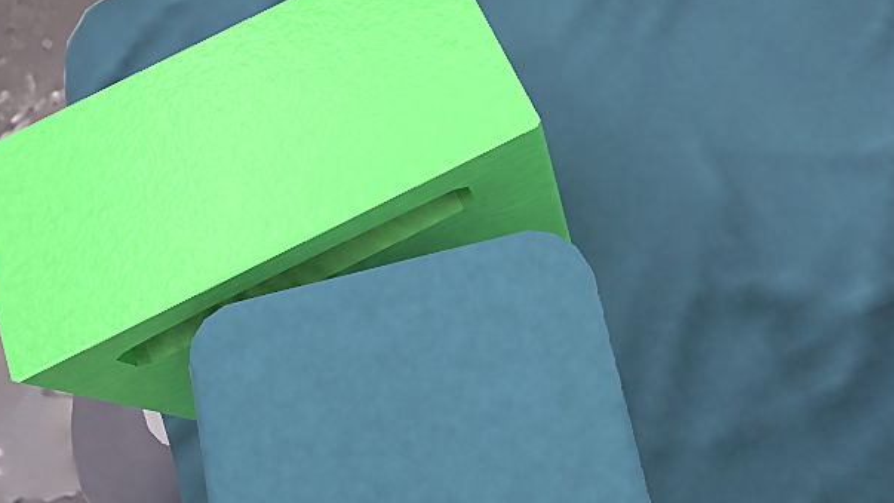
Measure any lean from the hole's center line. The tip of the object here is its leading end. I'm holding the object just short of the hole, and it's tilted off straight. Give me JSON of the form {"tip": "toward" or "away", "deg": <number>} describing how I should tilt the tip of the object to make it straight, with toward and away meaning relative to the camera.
{"tip": "away", "deg": 10}
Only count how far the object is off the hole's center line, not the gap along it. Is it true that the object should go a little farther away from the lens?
Yes
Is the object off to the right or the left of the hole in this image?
The right
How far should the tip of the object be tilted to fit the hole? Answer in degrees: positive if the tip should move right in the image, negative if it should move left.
-12°
